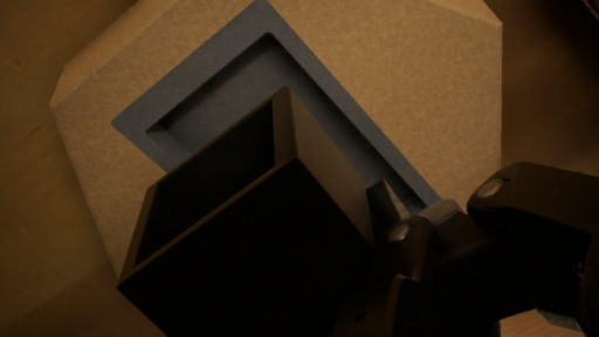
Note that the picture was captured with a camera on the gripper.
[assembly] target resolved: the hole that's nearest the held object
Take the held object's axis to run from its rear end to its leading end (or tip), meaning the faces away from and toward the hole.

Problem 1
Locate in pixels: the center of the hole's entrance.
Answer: [295, 173]
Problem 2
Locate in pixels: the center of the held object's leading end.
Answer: [312, 249]
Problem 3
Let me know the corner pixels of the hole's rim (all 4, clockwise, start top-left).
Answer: [143, 131], [268, 30], [431, 210], [317, 285]
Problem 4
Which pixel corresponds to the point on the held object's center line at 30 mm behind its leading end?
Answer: [323, 319]
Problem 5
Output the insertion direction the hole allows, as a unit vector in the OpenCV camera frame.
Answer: [-0.10, -0.55, 0.83]
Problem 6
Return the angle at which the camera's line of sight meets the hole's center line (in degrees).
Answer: 34°
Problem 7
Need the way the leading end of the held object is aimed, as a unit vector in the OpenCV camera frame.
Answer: [-0.07, -0.42, 0.90]
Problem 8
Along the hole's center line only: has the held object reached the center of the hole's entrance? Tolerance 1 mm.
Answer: no
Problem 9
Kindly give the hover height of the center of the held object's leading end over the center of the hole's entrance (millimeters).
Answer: 42.9 mm
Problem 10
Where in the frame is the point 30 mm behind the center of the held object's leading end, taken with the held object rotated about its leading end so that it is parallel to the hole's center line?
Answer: [327, 333]
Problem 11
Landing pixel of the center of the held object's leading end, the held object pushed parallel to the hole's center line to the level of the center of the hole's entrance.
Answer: [296, 161]
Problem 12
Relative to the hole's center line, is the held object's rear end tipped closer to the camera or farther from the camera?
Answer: closer
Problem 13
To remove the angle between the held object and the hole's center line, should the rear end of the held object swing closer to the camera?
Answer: no
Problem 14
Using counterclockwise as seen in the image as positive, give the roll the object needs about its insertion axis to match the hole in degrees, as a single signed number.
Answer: 3
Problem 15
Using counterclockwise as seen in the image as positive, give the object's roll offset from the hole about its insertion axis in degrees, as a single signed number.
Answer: -3
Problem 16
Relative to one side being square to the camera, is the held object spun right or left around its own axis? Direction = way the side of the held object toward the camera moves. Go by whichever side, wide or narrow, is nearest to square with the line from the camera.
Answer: left
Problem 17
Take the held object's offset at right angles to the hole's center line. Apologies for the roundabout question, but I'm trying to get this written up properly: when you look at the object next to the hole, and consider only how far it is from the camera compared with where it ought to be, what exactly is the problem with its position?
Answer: It's too close to the camera
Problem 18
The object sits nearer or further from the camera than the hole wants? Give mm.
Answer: Nearer, 4.5 mm.
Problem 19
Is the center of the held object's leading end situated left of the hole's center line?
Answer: no
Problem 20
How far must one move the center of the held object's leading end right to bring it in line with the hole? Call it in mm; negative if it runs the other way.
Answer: -0.9
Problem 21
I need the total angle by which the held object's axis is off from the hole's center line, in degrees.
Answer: 9°
